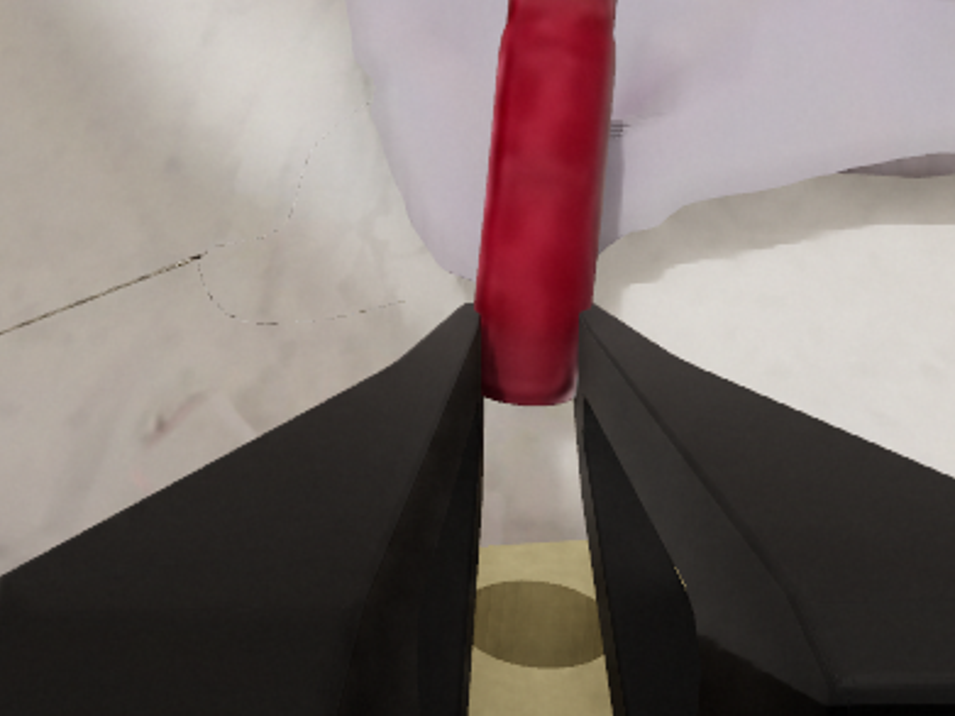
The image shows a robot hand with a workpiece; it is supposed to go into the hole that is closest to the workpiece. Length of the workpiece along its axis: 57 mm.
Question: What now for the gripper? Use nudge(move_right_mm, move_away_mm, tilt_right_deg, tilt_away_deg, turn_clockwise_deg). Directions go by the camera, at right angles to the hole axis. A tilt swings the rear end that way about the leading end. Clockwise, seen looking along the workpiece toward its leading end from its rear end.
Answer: nudge(5.0, 1.9, 0, 3, 0)

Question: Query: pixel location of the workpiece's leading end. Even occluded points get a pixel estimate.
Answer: (524, 389)

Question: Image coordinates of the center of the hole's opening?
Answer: (536, 620)

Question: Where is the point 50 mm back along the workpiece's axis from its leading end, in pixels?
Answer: (559, 32)

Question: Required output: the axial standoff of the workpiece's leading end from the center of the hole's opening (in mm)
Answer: 32 mm

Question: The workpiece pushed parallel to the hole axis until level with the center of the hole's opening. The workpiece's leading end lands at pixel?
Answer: (500, 623)
